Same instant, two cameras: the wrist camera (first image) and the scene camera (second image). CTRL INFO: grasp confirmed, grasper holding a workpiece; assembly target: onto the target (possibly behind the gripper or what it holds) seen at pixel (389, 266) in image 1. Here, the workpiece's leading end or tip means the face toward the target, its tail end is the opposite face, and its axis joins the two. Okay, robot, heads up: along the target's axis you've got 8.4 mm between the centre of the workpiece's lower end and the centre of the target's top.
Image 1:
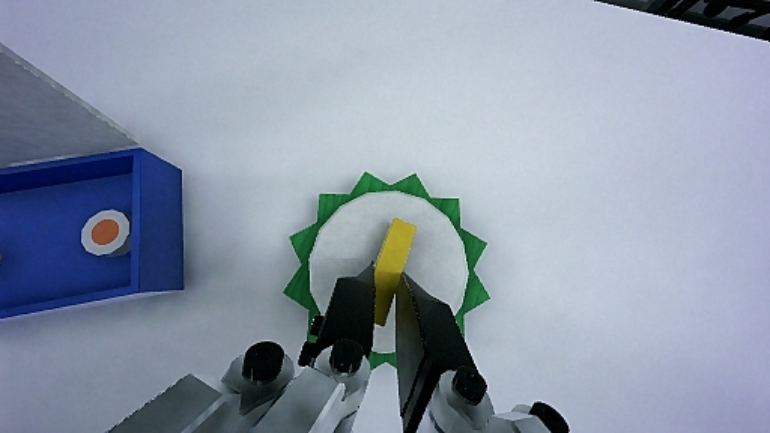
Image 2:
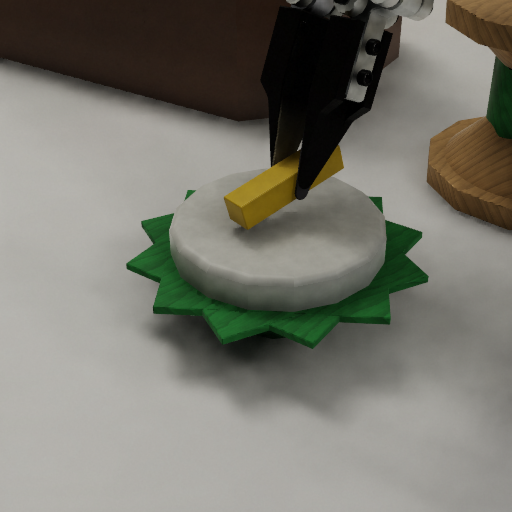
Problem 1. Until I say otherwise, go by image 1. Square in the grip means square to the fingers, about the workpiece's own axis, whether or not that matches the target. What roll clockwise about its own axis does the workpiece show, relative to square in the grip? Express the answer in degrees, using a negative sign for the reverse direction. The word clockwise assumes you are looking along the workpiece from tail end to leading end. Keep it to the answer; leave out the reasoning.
+8
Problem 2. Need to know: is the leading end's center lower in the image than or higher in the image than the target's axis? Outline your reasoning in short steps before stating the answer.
Leading end at [385, 272], target at [389, 266]
Gap along the axis ≈ 8.4 mm
Pushed straight on, it lands at [384, 272]
Its miss has a component of 6.5 px down in the image
Scale that way ≈ 2.17 px/mm
Offset = 6.5 / 2.17 = 3.0 mm
Answer: lower
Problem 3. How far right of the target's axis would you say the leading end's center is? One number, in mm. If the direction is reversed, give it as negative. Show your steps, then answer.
Leading end at [385, 272], target at [389, 266]
Gap along the axis ≈ 8.4 mm
Pushed straight on, it lands at [384, 272]
Its miss has a component of 4.6 px left
Scale that way ≈ 2.12 px/mm
Offset = 4.6 / 2.12 = 2.2 mm
Answer: -2.2
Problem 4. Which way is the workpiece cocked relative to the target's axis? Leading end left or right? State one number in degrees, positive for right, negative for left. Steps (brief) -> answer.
Leading end at [385, 272]
10 mm back along its center line: [389, 267]
If it were straight, that would be at [386, 271]
The difference has a component of 3.8 px right
At about 2.48 px/mm, that's 3.8 / 2.48 = 1.5 mm
Its tail end leans asin(1.5 / 10) = 9° that way, so its leading end points left
Answer: -9
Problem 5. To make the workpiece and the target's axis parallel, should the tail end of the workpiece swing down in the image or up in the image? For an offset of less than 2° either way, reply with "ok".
down
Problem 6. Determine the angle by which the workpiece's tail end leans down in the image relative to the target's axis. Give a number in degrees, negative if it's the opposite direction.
-11
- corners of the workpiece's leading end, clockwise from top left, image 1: [389, 224], [411, 233], [379, 328], [354, 318]
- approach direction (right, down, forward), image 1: [-0.03, 0.23, 0.97]
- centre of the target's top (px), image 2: [278, 216]
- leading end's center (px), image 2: [288, 193]
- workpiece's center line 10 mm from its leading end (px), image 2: [282, 170]
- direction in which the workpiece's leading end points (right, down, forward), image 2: [0.23, 0.76, 0.60]
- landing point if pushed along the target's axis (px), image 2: [287, 214]
